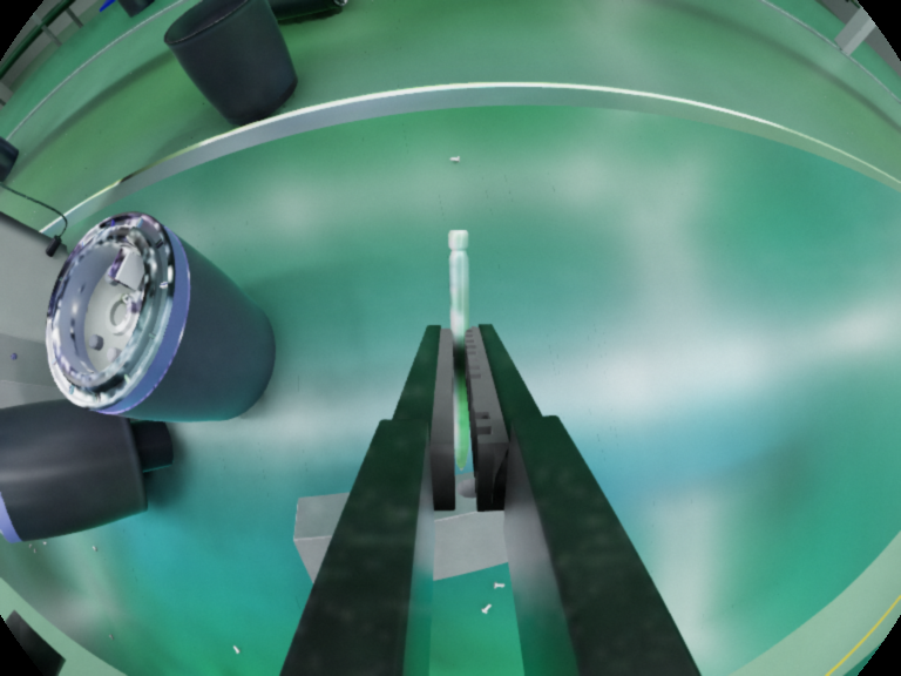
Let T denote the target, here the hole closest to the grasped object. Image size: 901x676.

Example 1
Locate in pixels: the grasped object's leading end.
x=461, y=471

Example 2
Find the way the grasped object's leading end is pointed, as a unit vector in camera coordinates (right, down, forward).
[0.02, 0.96, 0.29]

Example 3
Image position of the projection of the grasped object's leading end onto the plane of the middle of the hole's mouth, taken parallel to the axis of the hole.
x=461, y=485

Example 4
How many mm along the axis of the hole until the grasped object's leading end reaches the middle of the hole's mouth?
5.7 mm

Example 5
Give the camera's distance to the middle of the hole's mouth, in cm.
11.6 cm

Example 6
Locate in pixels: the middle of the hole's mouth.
x=471, y=488

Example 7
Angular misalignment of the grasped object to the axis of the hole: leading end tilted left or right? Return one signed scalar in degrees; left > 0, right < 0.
1

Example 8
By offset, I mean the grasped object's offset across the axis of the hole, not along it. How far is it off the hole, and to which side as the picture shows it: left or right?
3.0 mm to the left

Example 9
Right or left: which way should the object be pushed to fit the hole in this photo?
It should be pushed to the right.

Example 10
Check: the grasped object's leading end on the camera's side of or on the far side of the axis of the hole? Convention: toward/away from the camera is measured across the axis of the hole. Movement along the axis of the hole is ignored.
Far side

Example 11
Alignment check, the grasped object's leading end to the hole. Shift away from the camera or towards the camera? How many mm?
Towards, 1.6 mm
